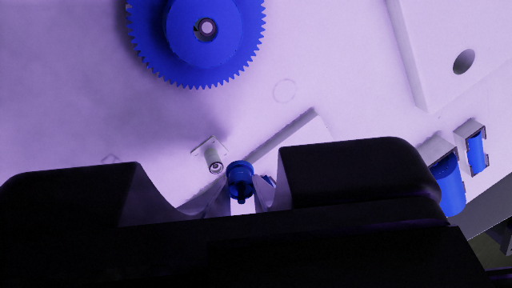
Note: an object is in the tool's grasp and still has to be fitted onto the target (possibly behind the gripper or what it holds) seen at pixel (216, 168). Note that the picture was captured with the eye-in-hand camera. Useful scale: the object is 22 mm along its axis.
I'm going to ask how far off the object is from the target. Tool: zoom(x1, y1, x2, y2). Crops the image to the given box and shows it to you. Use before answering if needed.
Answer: zoom(170, 120, 280, 230)
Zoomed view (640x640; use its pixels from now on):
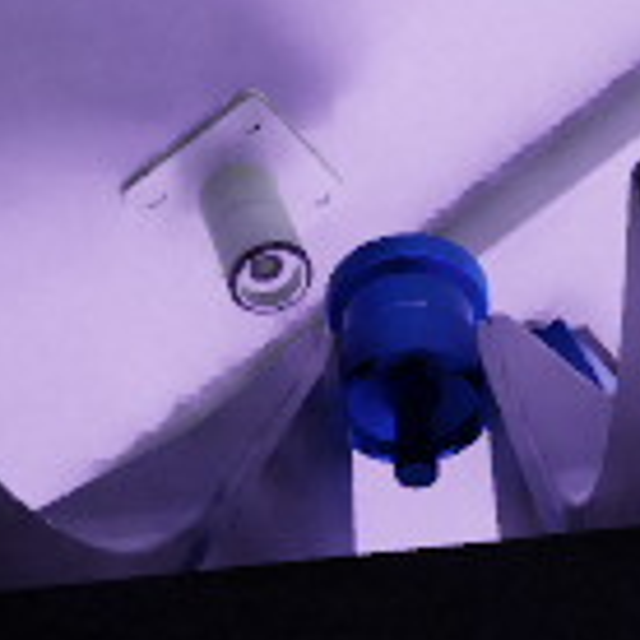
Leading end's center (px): [406, 291]
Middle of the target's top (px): [271, 280]
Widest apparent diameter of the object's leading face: 164 px
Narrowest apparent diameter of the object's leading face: 122 px
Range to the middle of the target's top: 18.1 cm
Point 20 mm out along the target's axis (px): [324, 411]
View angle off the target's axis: 38.3°
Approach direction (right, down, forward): [-0.33, -0.51, 0.79]
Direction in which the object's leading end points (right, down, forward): [-0.07, -0.60, 0.80]
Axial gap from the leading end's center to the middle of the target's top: 1.34 cm
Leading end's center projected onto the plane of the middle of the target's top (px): [366, 211]
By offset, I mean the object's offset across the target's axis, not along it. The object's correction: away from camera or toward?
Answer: Away from the camera.
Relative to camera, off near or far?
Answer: Near
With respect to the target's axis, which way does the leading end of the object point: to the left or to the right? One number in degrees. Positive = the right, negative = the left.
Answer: +15.5
